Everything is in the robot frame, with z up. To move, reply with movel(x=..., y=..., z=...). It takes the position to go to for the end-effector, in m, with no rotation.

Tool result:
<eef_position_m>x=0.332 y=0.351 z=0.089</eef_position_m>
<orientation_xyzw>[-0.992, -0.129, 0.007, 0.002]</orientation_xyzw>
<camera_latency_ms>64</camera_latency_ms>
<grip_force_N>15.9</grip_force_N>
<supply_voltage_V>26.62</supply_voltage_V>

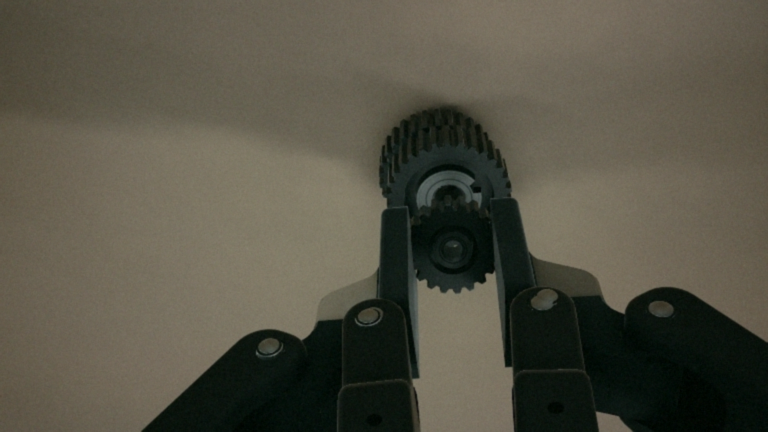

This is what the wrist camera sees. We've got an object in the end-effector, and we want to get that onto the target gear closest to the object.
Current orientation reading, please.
[-0.992, -0.129, 0.007, 0.002]

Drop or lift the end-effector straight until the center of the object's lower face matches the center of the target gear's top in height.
movel(x=0.332, y=0.351, z=0.076)
